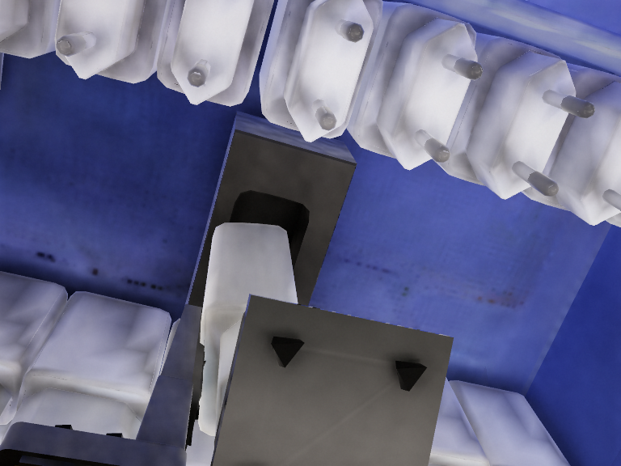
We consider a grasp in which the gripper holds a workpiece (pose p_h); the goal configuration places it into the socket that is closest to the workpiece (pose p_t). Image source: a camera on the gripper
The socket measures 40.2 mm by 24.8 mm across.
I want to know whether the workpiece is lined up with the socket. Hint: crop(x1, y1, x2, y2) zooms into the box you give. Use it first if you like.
crop(110, 110, 420, 420)
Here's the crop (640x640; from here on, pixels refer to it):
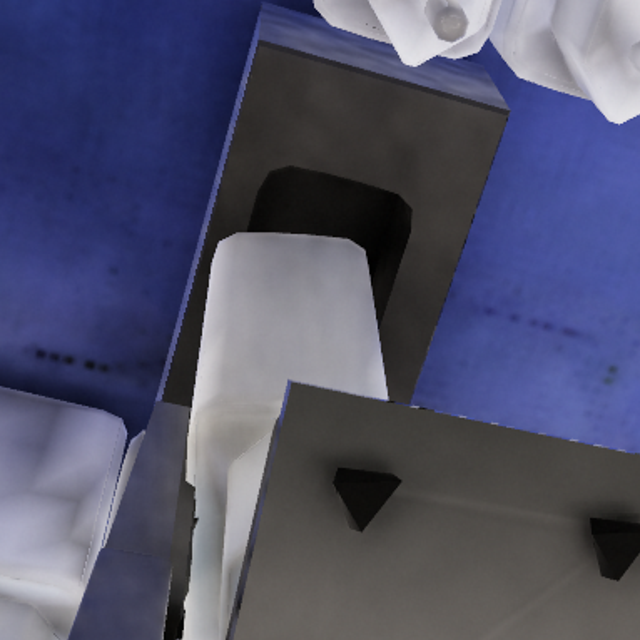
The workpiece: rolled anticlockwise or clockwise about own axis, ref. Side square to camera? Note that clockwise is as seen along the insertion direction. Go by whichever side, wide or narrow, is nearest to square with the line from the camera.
Clockwise
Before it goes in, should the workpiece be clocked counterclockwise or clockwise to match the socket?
clockwise
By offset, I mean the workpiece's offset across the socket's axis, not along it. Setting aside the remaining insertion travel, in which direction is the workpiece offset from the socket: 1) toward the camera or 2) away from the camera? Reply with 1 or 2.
2
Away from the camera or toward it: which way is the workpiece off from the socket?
away
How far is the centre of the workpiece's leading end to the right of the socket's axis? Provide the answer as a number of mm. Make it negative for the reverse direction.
-4.1
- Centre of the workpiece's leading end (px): (285, 346)
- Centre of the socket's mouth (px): (310, 293)
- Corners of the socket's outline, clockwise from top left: (267, 157), (421, 198), (349, 418), (203, 385)
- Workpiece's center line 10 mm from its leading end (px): (285, 376)
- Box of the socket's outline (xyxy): [203, 157, 421, 418]
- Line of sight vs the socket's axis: 23.2°
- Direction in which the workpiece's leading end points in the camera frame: [-0.09, -0.38, 0.92]
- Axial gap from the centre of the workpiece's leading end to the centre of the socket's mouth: 2.8 mm
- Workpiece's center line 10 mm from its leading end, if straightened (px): (285, 374)
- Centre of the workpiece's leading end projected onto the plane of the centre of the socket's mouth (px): (285, 339)
